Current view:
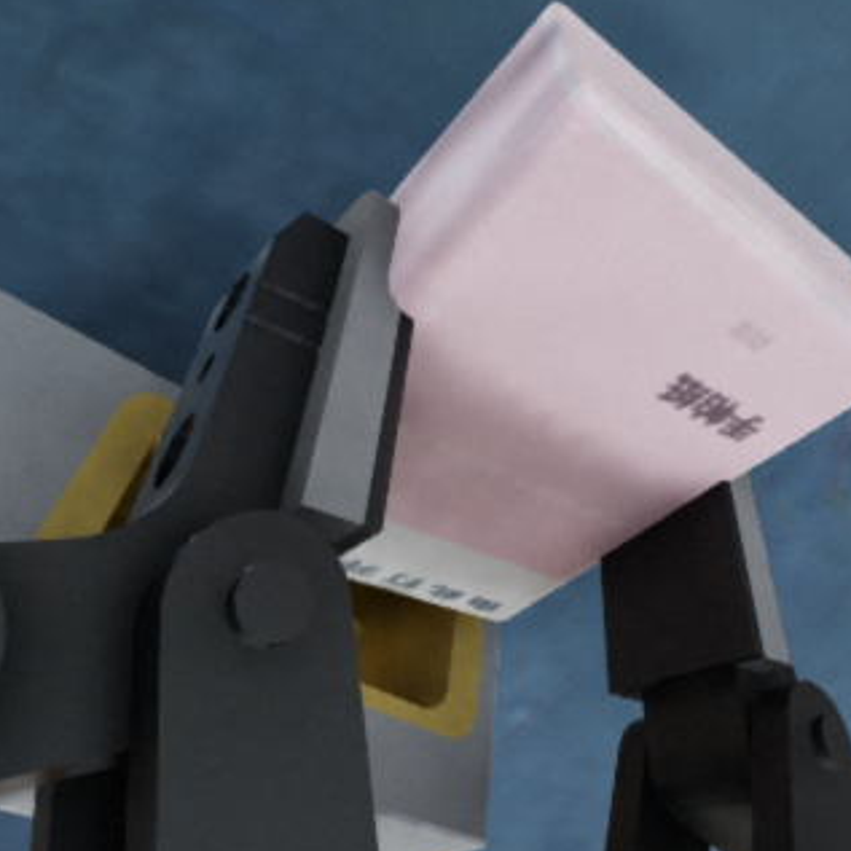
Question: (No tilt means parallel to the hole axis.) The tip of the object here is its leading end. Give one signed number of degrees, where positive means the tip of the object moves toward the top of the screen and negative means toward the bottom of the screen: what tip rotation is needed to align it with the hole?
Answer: 4
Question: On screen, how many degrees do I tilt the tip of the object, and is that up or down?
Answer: 4°, up
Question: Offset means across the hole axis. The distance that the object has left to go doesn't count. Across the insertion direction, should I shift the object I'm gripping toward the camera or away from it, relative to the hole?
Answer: I should shift it toward the camera.
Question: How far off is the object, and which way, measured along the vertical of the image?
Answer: 1.0 mm toward the top
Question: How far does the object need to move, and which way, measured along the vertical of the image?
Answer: 1.0 mm toward the bottom
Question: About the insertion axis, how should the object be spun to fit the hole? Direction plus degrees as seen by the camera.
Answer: CW 7°
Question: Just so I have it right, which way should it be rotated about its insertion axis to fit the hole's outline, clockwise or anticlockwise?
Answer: Clockwise
